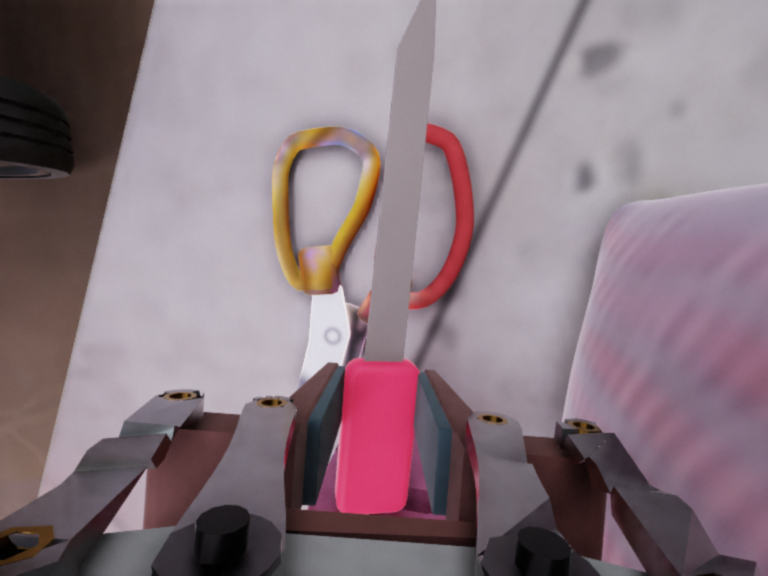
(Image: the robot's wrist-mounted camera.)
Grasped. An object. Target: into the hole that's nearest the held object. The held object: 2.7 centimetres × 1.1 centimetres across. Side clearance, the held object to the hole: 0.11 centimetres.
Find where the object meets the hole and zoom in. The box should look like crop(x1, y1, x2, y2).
crop(100, 146, 530, 576)
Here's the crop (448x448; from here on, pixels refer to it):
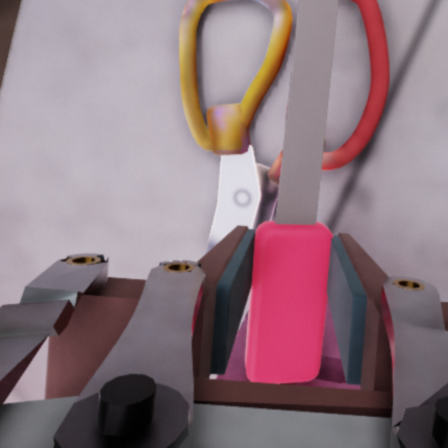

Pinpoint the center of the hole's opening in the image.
(310, 365)

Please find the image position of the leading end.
(281, 375)

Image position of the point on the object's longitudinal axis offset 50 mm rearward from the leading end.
(293, 245)

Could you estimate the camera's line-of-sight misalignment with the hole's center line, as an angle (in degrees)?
52°

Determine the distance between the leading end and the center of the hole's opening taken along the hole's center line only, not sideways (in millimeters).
1.1 mm

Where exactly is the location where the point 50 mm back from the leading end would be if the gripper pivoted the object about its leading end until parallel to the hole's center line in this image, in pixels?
(291, 248)

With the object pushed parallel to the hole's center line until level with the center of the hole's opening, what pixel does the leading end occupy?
(281, 378)

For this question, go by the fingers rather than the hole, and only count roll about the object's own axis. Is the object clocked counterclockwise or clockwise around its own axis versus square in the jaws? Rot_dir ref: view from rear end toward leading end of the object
counterclockwise

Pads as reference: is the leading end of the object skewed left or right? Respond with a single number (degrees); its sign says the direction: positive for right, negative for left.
-1

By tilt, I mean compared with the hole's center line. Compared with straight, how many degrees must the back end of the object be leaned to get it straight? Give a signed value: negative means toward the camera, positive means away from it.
-2°

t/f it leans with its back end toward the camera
false

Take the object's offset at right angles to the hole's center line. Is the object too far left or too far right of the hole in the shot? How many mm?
Left, 10.7 mm

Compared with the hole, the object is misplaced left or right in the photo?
Left

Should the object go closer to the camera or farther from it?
Farther

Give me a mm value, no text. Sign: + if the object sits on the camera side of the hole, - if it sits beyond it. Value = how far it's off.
8.6

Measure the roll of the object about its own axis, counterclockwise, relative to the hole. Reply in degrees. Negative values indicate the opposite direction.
21

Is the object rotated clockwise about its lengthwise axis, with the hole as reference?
no

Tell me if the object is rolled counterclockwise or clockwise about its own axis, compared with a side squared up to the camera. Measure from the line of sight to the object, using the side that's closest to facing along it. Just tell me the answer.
counterclockwise

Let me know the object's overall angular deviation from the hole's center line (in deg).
3°
